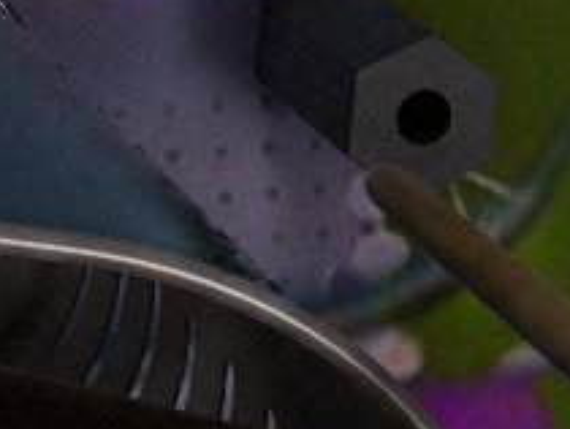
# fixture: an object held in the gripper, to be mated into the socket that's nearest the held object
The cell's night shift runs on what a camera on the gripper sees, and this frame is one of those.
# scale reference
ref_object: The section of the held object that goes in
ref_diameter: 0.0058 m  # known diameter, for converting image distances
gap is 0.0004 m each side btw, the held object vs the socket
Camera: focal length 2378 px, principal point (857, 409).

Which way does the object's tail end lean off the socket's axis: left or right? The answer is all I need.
right

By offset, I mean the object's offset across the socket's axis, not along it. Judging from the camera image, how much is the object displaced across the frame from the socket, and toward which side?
10.9 mm toward the left

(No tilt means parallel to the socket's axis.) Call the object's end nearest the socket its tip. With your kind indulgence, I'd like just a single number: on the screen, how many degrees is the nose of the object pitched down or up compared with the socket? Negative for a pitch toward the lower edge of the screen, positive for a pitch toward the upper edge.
+6°

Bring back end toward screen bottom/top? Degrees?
Toward screen top, 6°

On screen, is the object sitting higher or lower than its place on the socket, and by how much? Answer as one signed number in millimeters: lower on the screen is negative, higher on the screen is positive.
-1.2 mm

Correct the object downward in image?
No
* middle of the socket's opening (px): (424, 117)
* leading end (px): (377, 178)
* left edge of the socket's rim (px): (396, 121)
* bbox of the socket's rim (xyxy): [396, 89, 451, 145]
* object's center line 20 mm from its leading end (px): (461, 248)
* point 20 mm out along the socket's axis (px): (486, 164)
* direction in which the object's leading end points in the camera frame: [-0.58, -0.43, 0.70]

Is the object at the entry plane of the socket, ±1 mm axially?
no
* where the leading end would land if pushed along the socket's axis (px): (334, 141)
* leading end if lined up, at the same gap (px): (470, 152)
